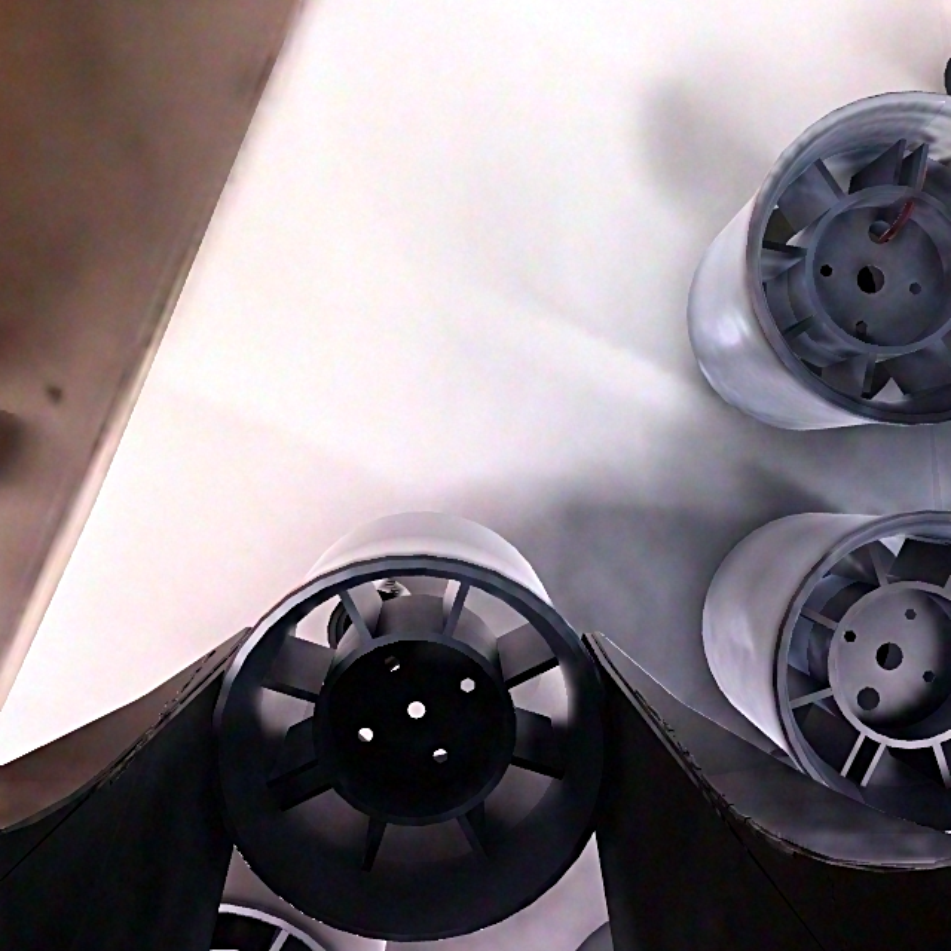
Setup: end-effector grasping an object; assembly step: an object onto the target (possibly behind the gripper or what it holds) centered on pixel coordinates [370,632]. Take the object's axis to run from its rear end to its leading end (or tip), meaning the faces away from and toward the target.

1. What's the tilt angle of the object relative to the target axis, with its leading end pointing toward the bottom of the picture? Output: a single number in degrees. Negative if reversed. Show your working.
Leading end at [422, 641]
50 mm back along its center line: [412, 755]
If it were straight, that would be at [406, 715]
The difference has a component of 40.8 px toward the bottom of the picture
At about 7.2 px/mm, that's 40.8 / 7.2 = 5.7 mm
Its rear end leans asin(5.7 / 50) = 7° that way, so its leading end points toward the top of the picture
Answer: -7
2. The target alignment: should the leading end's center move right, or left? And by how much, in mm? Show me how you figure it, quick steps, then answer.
Leading end at [422, 641], target at [370, 632]
Gap along the axis ≈ 7.1 mm
Pushed straight on, it lands at [423, 634]
Its miss has a component of 53.3 px right
Scale that way ≈ 4.88 px/mm
Offset = 53.3 / 4.88 = 10.9 mm
Answer: left, 10.9 mm
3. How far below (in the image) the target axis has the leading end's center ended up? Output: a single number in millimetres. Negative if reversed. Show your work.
Leading end at [422, 641], target at [370, 632]
Gap along the axis ≈ 7.1 mm
Pushed straight on, it lands at [423, 634]
Its miss has a component of 2.2 px toward the bottom of the picture
Scale that way ≈ 4.87 px/mm
Offset = 2.2 / 4.87 = 0.5 mm
Answer: +0.5
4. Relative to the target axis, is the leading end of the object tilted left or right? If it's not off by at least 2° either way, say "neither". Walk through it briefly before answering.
Leading end at [422, 641]
50 mm back along its center line: [412, 755]
If it were straight, that would be at [406, 715]
The difference has a component of 5.6 px right
At about 7.23 px/mm, that's 5.6 / 7.23 = 0.8 mm
Its rear end leans asin(0.8 / 50) = 1° that way, so its leading end points left
Answer: neither
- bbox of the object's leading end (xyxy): [289, 511, 554, 767]
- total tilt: 7°
